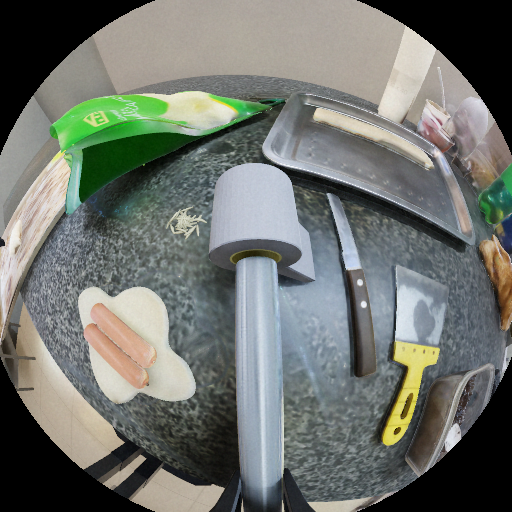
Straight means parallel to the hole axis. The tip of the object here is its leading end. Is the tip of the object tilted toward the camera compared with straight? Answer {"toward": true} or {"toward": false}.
{"toward": false}
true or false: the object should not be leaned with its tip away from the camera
true
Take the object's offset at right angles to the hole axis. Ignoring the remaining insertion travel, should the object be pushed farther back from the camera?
Yes.
